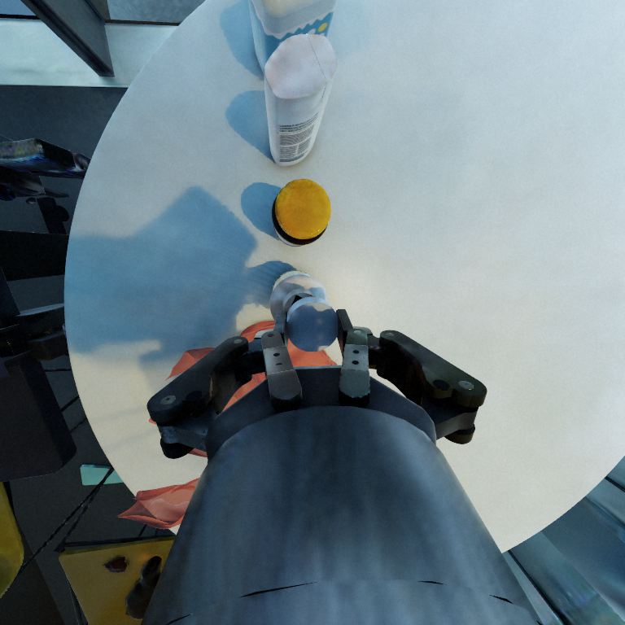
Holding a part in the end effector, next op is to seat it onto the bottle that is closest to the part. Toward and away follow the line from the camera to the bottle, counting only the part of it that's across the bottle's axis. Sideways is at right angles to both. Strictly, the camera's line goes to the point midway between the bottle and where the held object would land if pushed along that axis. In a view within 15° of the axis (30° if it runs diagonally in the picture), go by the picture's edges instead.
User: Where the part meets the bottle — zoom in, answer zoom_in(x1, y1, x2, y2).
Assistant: zoom_in(270, 250, 370, 350)
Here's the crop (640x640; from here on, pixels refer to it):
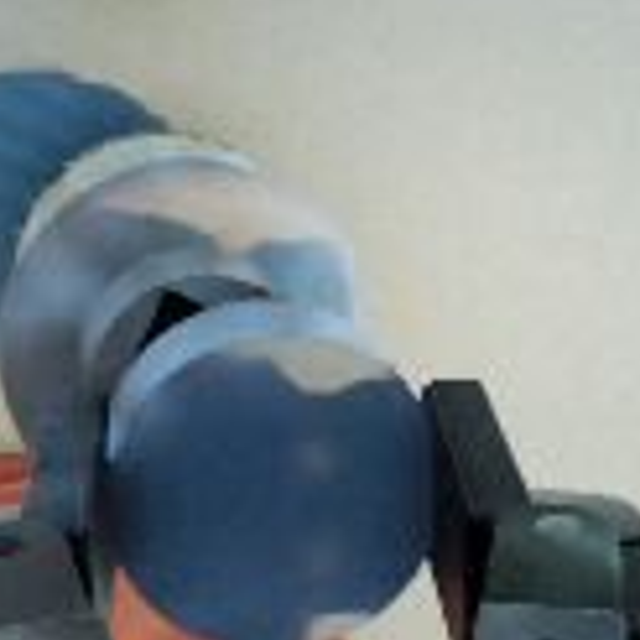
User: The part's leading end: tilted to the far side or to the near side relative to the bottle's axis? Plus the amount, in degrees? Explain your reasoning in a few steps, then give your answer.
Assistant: Leading end at (261, 454)
10 mm back along its center line: (271, 482)
If it were straight, that would be at (271, 476)
The difference has a component of 5.3 px to the far side
At about 8.1 px/mm, that's 5.3 / 8.1 = 0.7 mm
Its rear end leans asin(0.7 / 10) = 4° that way, so its leading end points to the near side
Final answer: near side, 4°
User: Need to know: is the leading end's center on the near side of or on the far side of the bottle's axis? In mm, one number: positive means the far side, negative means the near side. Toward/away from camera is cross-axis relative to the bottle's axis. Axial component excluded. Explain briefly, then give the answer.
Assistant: Leading end at (261, 454), bottle at (206, 391)
Gap along the axis ≈ 13.6 mm
Pushed straight on, it lands at (248, 426)
Its miss has a component of 48.8 px to the far side
Scale that way ≈ 7.35 px/mm
Offset = 48.8 / 7.35 = 6.6 mm
Final answer: +6.6
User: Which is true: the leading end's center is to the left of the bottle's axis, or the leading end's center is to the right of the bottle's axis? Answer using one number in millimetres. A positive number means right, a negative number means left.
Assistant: +3.1
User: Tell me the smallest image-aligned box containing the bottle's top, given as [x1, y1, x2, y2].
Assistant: [88, 275, 323, 504]
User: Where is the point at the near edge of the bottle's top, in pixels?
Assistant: (158, 284)
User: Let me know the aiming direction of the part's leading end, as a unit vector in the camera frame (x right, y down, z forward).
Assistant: [-0.13, -0.30, 0.94]
